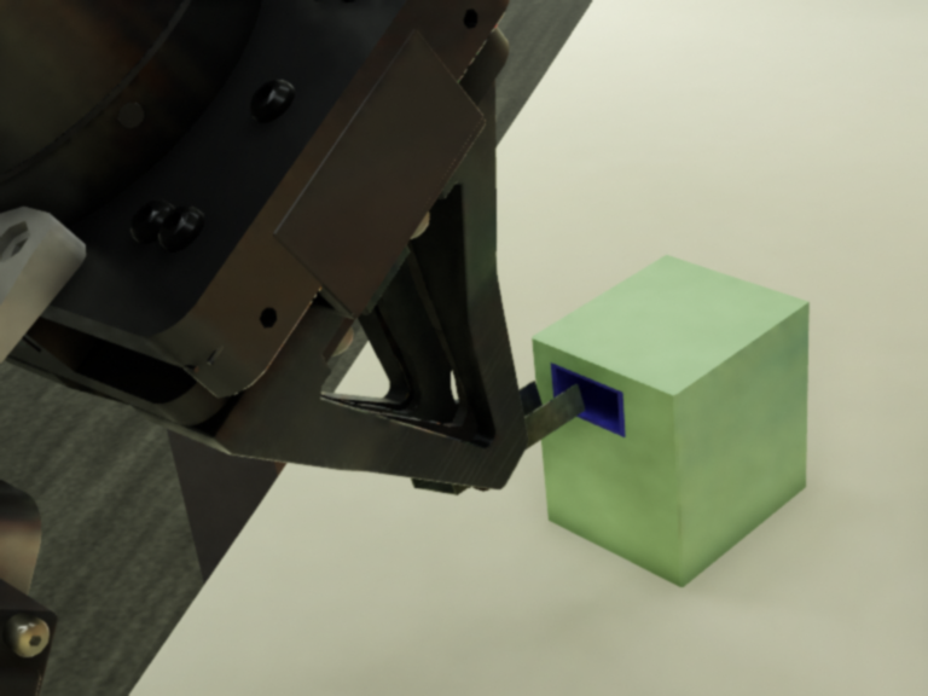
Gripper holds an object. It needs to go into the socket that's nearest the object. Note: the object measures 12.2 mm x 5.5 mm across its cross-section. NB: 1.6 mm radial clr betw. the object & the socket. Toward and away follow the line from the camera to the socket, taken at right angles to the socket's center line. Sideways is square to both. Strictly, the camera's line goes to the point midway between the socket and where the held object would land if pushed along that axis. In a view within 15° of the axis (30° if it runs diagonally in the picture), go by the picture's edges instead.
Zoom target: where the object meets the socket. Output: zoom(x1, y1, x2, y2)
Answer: zoom(470, 310, 650, 490)
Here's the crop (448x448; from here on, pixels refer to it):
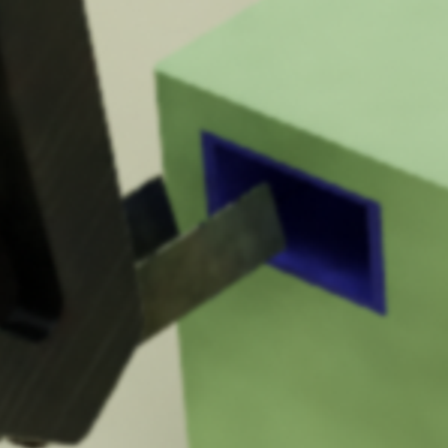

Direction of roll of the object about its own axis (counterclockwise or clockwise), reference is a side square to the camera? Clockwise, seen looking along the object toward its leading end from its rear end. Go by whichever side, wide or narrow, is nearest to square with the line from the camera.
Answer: Clockwise

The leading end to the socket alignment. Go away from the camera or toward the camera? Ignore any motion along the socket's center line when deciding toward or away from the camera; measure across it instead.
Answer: Toward

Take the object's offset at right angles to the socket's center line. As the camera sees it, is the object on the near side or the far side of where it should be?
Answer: the far side

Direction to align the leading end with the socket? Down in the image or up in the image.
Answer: Down

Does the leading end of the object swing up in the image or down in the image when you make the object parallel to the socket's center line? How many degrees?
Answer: 0°

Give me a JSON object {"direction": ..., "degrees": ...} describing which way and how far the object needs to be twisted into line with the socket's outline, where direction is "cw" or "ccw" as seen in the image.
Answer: {"direction": "cw", "degrees": 17}

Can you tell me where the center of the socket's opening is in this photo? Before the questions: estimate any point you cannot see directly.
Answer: [292, 222]

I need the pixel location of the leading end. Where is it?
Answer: [221, 211]

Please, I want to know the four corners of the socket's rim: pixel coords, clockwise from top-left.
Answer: [213, 142], [367, 206], [372, 303], [221, 237]

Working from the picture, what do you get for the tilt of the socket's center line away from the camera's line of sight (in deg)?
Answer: 52°

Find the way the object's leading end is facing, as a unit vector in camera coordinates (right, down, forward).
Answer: [0.70, -0.41, 0.58]

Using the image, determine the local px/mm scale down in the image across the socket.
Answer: 13.2

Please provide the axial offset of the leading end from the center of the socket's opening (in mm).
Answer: 3 mm

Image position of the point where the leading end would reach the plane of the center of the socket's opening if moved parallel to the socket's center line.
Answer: [250, 192]

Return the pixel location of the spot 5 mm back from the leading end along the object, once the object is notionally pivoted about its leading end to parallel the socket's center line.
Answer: [177, 240]
